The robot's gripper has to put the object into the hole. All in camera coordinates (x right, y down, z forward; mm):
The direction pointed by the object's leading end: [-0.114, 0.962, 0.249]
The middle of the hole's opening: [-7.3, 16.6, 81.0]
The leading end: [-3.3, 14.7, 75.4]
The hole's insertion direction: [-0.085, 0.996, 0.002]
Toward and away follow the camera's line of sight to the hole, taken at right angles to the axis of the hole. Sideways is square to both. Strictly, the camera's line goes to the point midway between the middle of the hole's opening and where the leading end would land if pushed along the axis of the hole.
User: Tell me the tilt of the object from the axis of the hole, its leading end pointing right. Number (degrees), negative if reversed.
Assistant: -1
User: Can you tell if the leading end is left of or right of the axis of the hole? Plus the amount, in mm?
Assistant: Right, 3.5 mm
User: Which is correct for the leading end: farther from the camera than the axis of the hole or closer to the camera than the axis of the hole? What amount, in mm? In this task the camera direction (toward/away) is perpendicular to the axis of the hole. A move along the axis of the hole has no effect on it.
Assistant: Closer, 5.8 mm
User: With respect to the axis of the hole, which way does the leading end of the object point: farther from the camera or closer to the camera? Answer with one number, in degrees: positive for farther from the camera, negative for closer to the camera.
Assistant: 14
